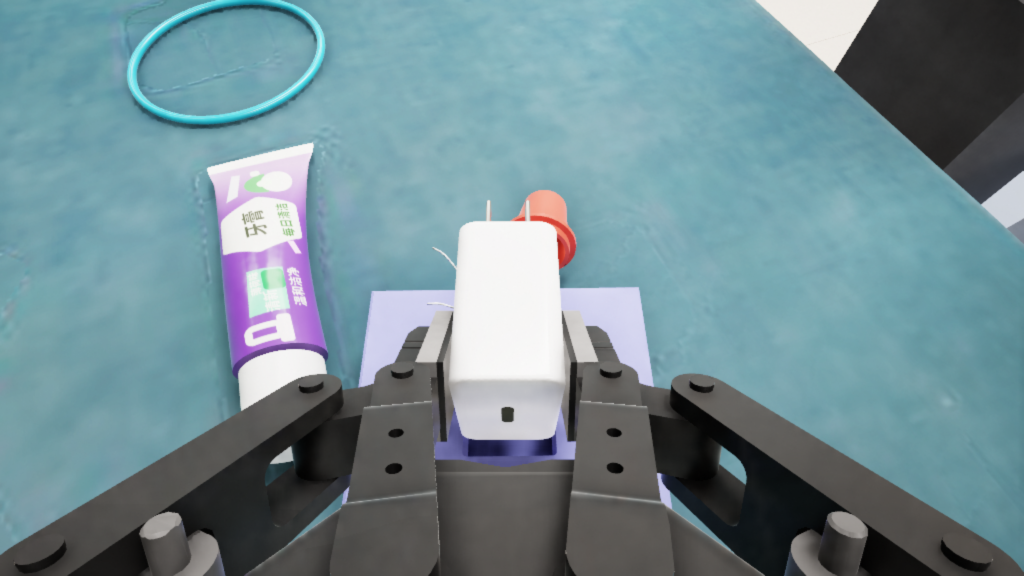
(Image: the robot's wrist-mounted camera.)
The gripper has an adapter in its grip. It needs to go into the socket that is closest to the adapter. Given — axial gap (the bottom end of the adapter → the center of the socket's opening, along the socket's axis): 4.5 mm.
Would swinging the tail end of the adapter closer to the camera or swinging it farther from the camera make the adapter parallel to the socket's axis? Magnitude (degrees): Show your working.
If it were straight, the adapter would be seen about 20° from end-on
It's seen about 24° from end-on
Its tail end leans 24 - 20 = 4° farther from the camera, so its lower end points closer to the camera
So: closer, 4°
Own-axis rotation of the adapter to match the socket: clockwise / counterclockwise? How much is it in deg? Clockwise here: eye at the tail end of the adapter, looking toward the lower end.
counterclockwise, 1°
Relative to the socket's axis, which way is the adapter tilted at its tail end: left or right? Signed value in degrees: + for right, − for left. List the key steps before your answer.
Lower end at (508, 368)
30 mm back along its center line: (507, 326)
If it were straight, that would be at (506, 332)
The difference has a component of 1.3 px right
At about 3.34 px/mm, that's 1.3 / 3.34 = 0.4 mm
Its tail end leans asin(0.4 / 30) = 1° that way, so its lower end points left
So: 1
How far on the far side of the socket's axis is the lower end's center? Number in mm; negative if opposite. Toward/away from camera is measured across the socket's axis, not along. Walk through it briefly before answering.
Lower end at (508, 368), socket at (508, 379)
Gap along the axis ≈ 4.5 mm
Pushed straight in, it lands at (508, 372)
Its miss has a component of 7.1 px farther from the camera
Scale that way ≈ 2.69 px/mm
Offset = 7.1 / 2.69 = 2.6 mm
So: 2.6
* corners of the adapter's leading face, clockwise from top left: (474, 306), (543, 306), (548, 440), (467, 440)
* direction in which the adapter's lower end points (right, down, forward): [0.00, 0.55, 0.84]
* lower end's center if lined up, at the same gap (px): (508, 375)
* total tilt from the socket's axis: 4°
